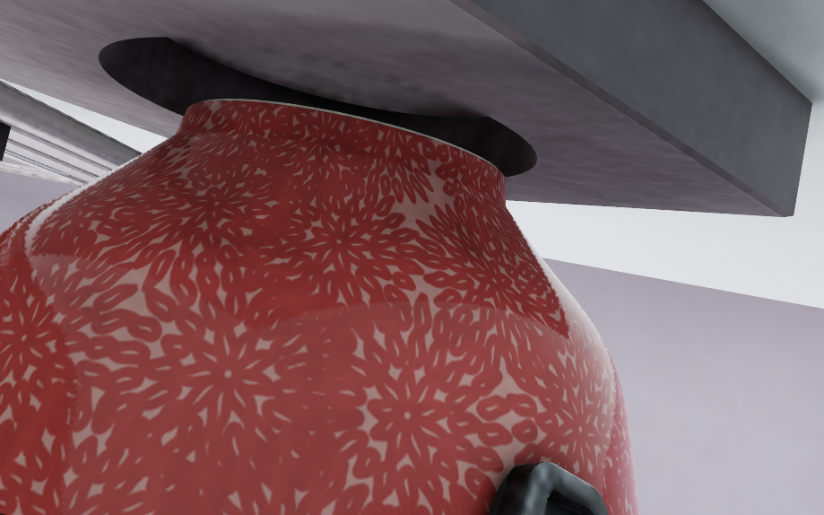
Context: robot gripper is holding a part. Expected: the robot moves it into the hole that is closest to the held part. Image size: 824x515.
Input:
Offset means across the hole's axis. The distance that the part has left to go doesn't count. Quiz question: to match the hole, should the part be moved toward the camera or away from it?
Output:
Away from it
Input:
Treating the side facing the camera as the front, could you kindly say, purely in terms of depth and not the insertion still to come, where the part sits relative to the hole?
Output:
In front of it
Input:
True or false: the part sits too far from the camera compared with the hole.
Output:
False
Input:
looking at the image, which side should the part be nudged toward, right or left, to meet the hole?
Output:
left
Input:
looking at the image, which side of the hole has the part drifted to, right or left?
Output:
right
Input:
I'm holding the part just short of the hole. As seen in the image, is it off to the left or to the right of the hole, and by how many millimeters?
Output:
To the right, 5.1 mm
